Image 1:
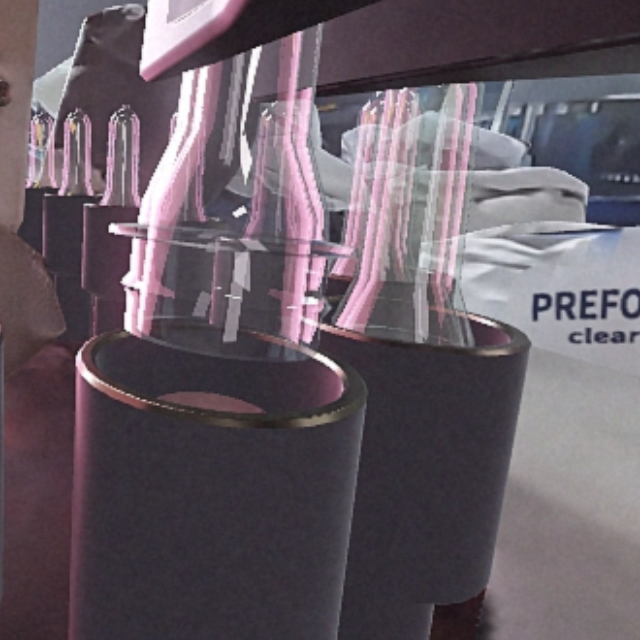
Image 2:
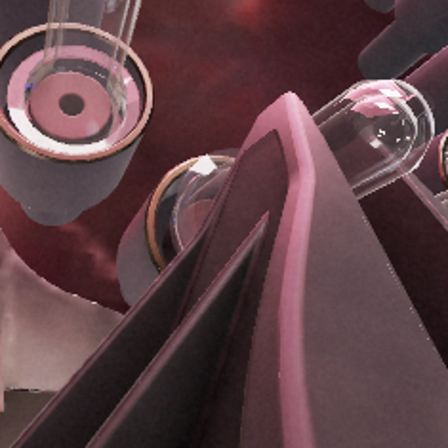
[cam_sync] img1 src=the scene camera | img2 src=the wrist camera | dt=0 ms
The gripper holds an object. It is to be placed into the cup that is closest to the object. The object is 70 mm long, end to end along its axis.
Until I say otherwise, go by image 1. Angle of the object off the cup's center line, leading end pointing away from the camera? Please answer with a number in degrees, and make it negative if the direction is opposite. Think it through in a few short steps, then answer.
Leading end at (216, 335)
30 mm back along its center line: (243, 109)
If it were straight, that would be at (233, 105)
The difference has a component of 2.6 px away from the camera
At about 1.03 px/mm, that's 2.6 / 1.03 = 2.5 mm
Its rear end leans asin(2.5 / 30) = 5° that way, so its leading end points towards the camera
Answer: -5
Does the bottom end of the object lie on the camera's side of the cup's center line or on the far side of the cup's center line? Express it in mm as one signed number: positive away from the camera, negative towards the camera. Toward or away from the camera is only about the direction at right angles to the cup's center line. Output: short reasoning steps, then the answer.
Image 1: leading end at (216, 335), cup at (213, 358)
Image 2: leading end at (220, 229), cup at (223, 226)
Let g be the gap along the axis, d the offset away from image 1's camera, and s the offset to the right in image 1
s ≈ 0.1 mm
In image 1 it looks 3.2 mm out along the axis: 0.95 g + 0.32 d = 3.2
In image 2 it looks -1.1 mm out along the axis: 0.4 g + 0.92 d + 0.01 s = -1.1
Solving: g = 4.4 mm, d = -3.1 mm
Answer: -3.1
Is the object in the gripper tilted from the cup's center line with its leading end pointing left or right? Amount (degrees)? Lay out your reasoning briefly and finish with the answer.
Leading end at (216, 335)
30 mm back along its center line: (243, 109)
If it were straight, that would be at (233, 105)
The difference has a component of 10.2 px right
At about 8.11 px/mm, that's 10.2 / 8.11 = 1.3 mm
Its rear end leans asin(1.3 / 30) = 2° that way, so its leading end points left
Answer: Left, 2 degrees
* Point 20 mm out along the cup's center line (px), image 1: (224, 218)
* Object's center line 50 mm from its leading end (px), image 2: (340, 153)
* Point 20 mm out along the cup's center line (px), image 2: (252, 204)
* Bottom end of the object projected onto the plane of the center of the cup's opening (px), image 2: (214, 233)
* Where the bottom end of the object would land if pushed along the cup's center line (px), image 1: (214, 366)
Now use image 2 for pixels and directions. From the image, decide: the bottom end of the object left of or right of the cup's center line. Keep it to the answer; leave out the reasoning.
Left
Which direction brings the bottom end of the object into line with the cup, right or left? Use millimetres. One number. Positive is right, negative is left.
+2.2
